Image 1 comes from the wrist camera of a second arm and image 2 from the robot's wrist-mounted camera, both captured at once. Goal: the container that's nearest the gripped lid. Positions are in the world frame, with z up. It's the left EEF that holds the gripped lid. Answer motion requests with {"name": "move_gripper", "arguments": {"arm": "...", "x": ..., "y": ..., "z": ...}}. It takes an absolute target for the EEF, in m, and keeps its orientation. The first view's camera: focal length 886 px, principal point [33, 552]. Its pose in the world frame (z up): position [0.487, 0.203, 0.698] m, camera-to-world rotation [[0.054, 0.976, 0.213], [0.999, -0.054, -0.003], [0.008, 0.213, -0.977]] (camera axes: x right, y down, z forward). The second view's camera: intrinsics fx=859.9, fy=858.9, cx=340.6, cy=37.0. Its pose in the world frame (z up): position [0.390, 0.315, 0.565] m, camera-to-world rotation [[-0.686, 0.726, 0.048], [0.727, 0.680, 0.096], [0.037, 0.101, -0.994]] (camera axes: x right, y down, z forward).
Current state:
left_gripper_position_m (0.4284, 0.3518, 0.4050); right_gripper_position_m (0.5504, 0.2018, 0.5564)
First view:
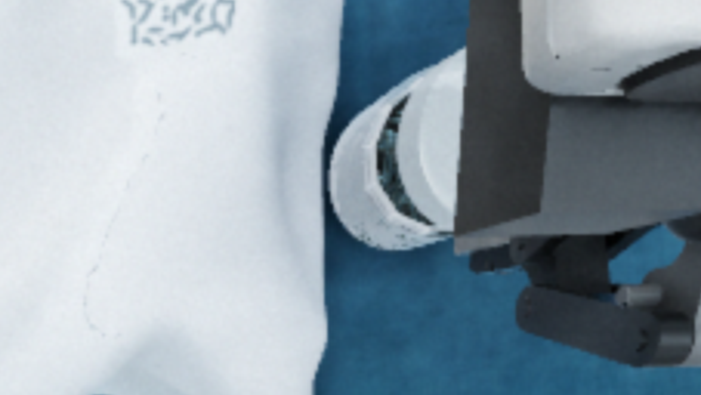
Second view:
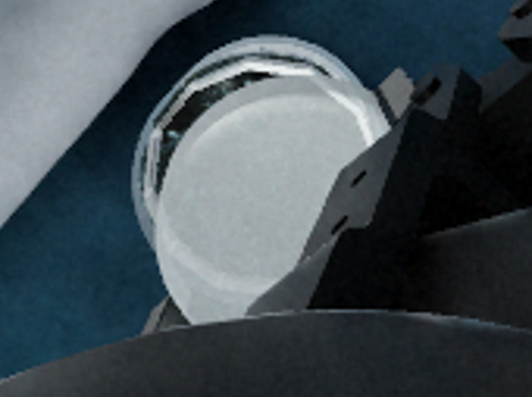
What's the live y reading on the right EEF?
0.2018 m
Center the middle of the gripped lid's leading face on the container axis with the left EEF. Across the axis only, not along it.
{"name": "move_gripper", "arguments": {"arm": "left", "x": 0.4301, "y": 0.3432, "z": 0.4050}}
